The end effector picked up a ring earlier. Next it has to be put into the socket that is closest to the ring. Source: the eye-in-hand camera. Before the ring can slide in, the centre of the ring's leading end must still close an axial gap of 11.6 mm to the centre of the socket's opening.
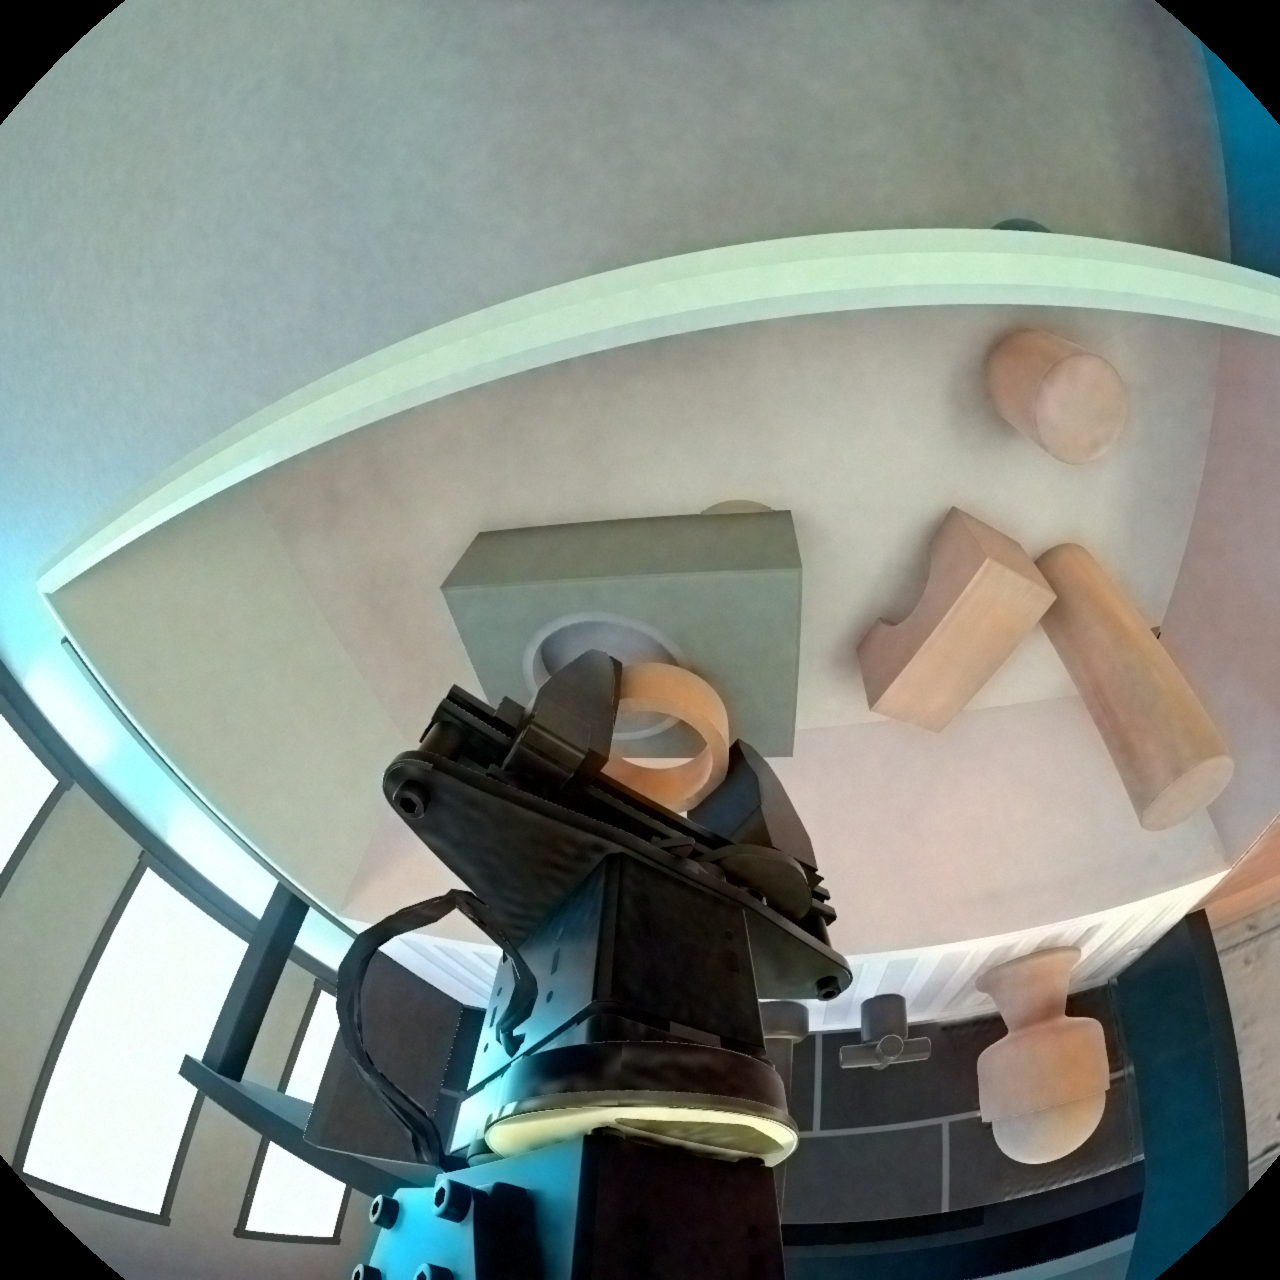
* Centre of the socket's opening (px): [607, 682]
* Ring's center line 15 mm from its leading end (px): [649, 760]
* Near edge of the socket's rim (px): [616, 622]
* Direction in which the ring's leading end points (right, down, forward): [0.11, -0.48, 0.87]
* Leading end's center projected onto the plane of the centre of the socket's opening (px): [659, 695]
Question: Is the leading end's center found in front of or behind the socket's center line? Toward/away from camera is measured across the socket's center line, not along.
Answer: Behind
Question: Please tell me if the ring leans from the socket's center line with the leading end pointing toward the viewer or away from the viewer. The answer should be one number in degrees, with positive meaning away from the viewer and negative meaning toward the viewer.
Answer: 11
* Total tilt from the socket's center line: 11°
